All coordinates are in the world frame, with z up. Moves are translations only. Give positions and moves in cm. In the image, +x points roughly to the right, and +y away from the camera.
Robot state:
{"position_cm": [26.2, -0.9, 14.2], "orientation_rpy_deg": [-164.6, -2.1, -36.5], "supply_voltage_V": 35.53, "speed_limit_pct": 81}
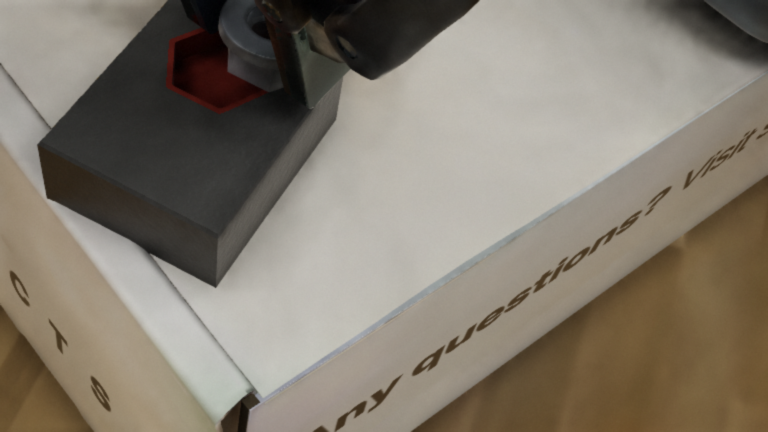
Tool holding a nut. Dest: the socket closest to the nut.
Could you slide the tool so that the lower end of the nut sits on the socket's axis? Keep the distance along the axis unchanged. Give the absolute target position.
[25.1, -0.9, 14.2]
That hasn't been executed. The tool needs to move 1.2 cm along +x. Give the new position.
[27.4, -0.9, 14.2]
